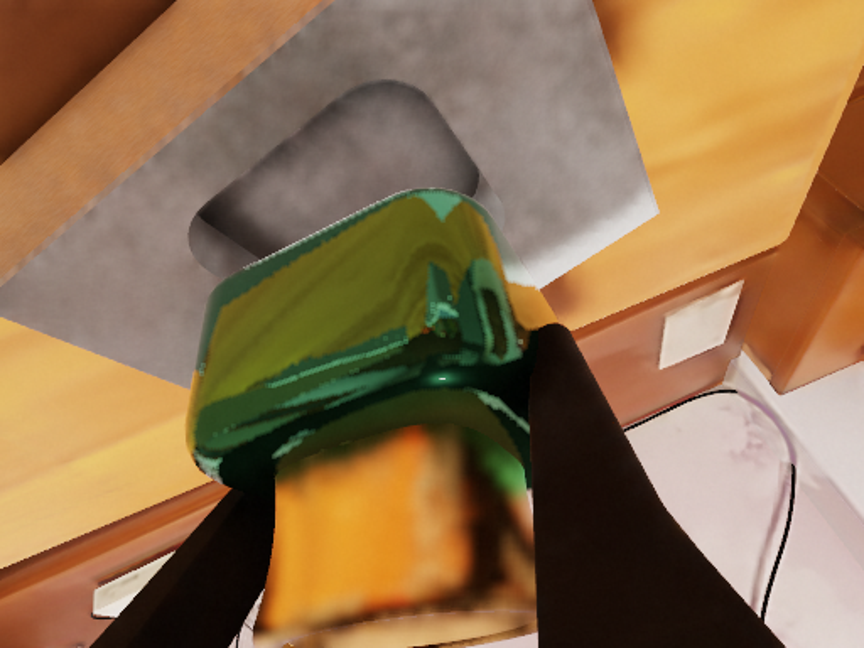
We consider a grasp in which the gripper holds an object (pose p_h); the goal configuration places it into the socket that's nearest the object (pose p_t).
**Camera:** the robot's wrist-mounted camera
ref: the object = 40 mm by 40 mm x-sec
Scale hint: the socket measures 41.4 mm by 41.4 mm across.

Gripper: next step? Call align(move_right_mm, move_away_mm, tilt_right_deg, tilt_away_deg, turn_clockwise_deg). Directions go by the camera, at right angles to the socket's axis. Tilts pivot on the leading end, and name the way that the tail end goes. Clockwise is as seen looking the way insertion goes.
align(-0.3, 0.0, 13, -1, -2)

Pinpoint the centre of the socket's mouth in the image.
(362, 235)

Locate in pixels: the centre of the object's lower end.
(392, 311)

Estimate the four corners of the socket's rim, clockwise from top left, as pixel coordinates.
(158, 241), (396, 49), (520, 230), (340, 350)

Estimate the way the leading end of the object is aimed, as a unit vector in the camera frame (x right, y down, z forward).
[-0.10, -0.81, 0.57]

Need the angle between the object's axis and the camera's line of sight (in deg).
53.3 degrees

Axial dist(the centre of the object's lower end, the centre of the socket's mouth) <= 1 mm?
no

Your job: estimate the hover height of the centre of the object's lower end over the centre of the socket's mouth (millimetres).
17 mm

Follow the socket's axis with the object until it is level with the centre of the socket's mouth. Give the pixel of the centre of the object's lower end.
(363, 234)

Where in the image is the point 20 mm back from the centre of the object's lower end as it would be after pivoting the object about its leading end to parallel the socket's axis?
(438, 432)

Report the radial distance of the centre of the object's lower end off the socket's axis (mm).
0 mm
